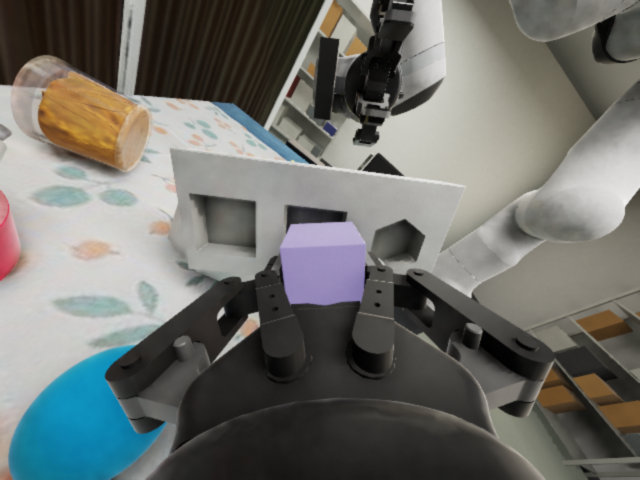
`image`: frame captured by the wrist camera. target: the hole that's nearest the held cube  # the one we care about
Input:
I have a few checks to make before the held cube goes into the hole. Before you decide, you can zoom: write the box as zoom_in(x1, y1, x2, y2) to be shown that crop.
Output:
zoom_in(250, 180, 390, 320)
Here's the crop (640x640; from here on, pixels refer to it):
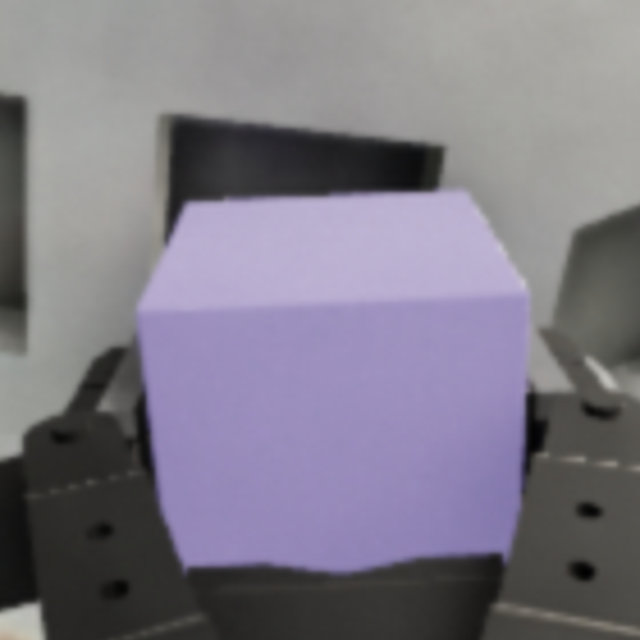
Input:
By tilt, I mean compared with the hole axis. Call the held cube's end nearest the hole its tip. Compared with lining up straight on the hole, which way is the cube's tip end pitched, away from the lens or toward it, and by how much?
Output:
Away from the lens, 2.3°
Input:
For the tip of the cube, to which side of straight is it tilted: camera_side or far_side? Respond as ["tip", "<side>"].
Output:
["tip", "far_side"]
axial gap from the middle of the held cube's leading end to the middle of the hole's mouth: 2.5 mm
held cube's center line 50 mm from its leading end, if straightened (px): (340, 483)
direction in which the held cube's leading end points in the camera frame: [-0.01, -0.35, 0.94]
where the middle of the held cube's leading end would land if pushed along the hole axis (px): (331, 317)
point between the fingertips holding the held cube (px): (332, 370)
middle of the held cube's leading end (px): (331, 323)
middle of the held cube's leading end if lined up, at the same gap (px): (287, 267)
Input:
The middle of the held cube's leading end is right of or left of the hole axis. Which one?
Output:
right
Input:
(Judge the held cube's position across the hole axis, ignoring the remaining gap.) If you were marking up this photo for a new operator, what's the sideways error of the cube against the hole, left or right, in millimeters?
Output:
Right, 8.1 mm
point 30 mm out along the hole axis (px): (284, 335)
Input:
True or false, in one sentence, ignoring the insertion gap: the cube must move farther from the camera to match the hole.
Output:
False, it must not move farther from the camera.
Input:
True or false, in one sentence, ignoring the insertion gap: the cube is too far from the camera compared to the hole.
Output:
True, it is too far from the camera.
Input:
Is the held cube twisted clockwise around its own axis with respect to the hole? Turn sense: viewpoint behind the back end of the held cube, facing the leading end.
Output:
no
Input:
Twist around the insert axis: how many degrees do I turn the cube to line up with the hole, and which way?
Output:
9.5°, clockwise
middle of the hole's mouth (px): (287, 262)
